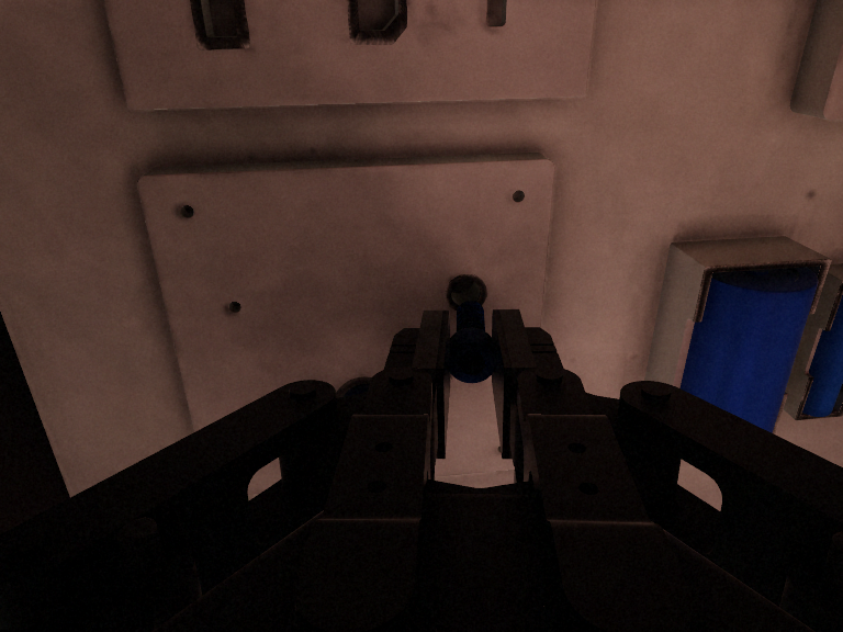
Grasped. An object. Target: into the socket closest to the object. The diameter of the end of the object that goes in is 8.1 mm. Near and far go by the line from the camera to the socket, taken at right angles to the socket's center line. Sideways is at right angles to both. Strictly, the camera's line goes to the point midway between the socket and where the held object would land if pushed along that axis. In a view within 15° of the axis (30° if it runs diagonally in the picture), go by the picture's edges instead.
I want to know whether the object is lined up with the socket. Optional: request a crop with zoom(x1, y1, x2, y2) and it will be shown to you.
zoom(400, 230, 540, 370)
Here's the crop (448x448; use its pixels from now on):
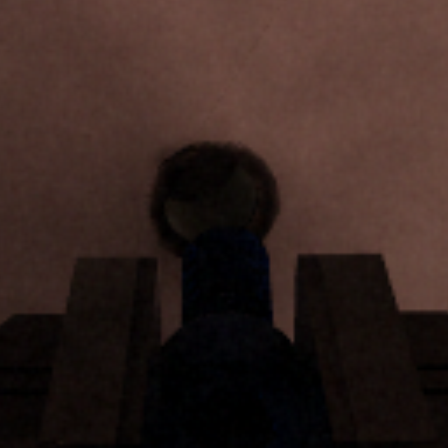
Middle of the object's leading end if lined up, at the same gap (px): [220, 222]
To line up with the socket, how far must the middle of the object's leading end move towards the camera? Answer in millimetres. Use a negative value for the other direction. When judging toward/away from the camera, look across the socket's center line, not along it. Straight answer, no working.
+4.0
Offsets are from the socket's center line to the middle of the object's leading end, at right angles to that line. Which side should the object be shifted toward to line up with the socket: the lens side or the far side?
the lens side
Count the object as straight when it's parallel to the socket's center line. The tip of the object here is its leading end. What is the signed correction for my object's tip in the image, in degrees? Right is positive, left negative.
-10°
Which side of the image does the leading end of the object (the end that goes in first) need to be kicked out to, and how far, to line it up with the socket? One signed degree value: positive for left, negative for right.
10°
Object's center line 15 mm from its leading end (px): [227, 345]
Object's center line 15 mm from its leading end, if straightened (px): [259, 340]
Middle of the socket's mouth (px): [212, 203]
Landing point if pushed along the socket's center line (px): [216, 242]
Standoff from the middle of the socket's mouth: 4.2 mm
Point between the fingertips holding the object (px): [230, 399]
